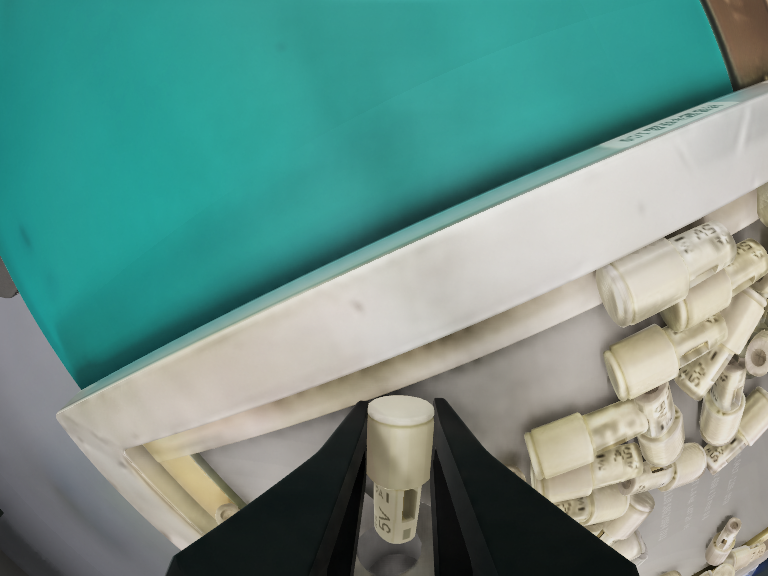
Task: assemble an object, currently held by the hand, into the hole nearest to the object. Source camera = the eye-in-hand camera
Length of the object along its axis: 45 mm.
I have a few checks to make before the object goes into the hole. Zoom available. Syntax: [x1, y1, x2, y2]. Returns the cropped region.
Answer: [270, 300, 540, 570]
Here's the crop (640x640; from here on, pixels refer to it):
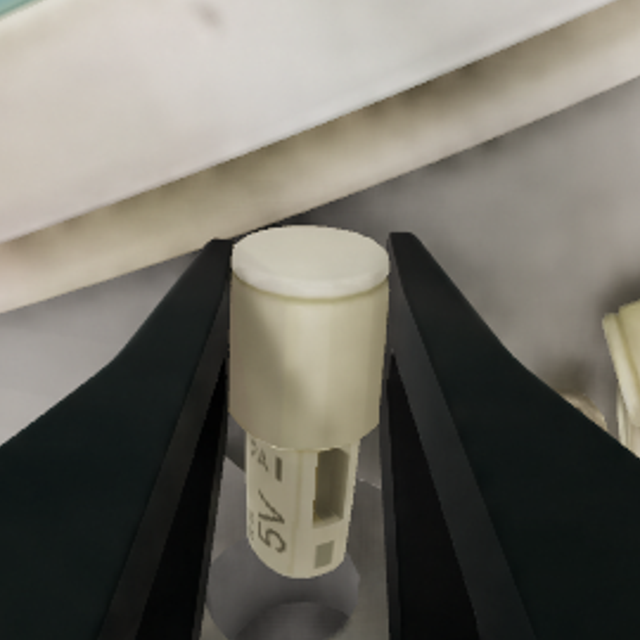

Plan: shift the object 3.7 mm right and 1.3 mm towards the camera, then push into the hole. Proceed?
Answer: Not yet. That move goes the wrong way. Swing the object's rear end 12° left and 15° towards the camera, pivoting on its leading end. Move the object 3.7 mm left and 1.3 mm towards the camera. Then push it straight in.

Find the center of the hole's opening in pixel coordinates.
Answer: (278, 590)

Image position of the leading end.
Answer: (295, 547)

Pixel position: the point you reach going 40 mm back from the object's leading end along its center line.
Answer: (309, 286)

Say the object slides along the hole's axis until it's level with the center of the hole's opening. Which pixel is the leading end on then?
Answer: (302, 577)

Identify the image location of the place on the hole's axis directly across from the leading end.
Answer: (270, 560)
